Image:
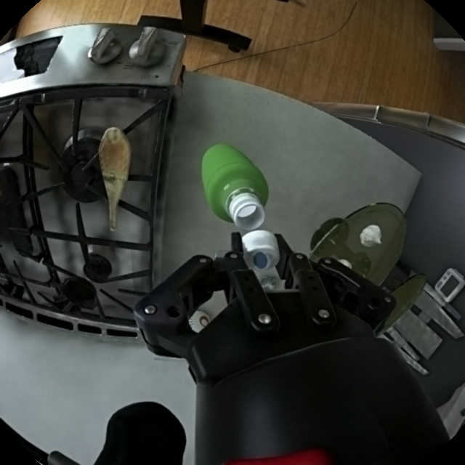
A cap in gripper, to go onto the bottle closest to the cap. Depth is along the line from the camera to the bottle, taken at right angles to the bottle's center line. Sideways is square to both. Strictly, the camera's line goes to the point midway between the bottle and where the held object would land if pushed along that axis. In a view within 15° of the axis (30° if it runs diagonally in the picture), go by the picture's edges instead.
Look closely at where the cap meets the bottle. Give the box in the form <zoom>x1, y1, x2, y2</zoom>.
<zoom>210, 180, 310, 280</zoom>
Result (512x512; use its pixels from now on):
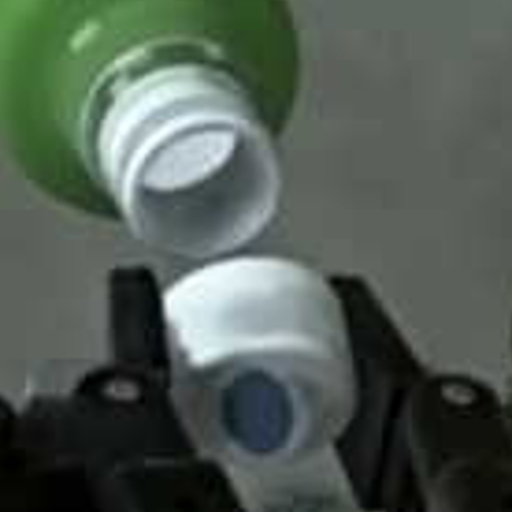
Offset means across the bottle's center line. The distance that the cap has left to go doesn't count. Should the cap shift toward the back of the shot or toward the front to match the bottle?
Toward the front
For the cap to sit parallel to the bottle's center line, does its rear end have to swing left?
no
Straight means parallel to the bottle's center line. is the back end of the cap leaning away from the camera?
yes
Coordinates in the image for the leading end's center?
(245, 328)
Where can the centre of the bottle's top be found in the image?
(208, 195)
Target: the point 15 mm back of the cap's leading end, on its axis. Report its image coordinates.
(257, 404)
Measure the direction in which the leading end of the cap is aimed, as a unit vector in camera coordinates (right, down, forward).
[-0.03, -0.69, 0.72]
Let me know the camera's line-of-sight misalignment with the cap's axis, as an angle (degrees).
48 degrees
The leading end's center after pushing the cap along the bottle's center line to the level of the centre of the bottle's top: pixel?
(221, 276)
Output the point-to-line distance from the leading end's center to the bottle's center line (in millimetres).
16 mm
